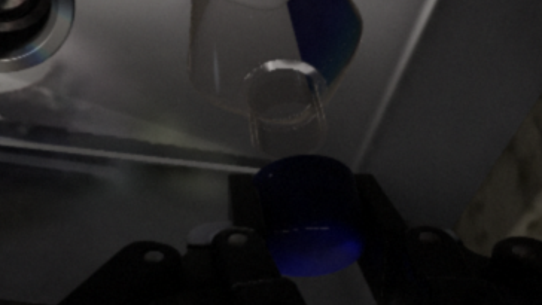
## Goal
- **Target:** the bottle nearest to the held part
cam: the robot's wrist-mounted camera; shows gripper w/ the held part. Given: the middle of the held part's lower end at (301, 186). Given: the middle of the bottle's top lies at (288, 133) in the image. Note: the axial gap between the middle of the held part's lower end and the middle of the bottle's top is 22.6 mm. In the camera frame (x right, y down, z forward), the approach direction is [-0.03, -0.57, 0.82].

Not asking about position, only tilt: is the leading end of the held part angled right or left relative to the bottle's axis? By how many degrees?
right, 3°
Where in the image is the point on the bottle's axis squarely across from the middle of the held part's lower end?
(297, 182)
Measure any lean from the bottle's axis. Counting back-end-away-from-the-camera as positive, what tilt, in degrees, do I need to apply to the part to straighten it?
-10 degrees
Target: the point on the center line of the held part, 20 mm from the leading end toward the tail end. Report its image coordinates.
(310, 248)
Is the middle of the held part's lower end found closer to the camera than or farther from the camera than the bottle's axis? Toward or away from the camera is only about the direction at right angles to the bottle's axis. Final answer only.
farther
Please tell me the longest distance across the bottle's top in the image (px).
78 px
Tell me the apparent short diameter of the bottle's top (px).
59 px
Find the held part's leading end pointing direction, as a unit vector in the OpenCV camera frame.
[-0.02, -0.72, 0.70]
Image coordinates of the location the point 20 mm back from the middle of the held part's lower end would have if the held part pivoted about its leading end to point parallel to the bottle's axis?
(311, 240)
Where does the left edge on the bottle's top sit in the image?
(250, 140)
